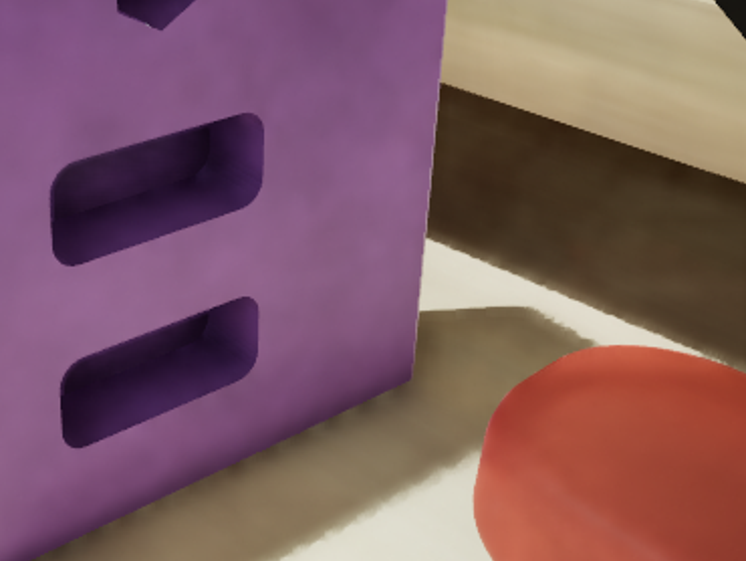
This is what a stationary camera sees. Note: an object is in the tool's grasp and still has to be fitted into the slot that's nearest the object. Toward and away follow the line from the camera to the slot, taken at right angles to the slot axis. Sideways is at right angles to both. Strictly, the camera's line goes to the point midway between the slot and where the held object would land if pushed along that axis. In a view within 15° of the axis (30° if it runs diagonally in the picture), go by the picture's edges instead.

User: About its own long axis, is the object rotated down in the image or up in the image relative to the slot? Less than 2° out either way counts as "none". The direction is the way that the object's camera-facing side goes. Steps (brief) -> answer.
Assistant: Across its leading end, its midline runs from (512, 458) to (531, 365)
Matched to the slot, that would run from (512, 457) to (530, 366)
So it's rolled about 1° up in the image
Answer: none
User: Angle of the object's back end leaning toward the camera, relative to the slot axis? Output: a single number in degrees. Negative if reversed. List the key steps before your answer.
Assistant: If it were straight, the object would be seen about 60° from end-on
It's seen about 67° from end-on
Its back end leans 67 - 60 = 7° away from the camera, so its leading end points toward the camera
Answer: -7
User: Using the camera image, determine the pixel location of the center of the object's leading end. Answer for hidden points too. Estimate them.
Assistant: (521, 412)
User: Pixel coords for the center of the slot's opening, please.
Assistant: (162, 186)
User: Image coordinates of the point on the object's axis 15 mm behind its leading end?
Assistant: (639, 481)
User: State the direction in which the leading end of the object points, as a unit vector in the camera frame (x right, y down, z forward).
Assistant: [-0.69, -0.38, 0.61]
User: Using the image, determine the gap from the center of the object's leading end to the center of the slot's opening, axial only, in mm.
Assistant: 69.5 mm
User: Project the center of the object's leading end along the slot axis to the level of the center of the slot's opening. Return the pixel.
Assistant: (165, 186)
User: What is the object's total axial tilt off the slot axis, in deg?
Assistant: 7°
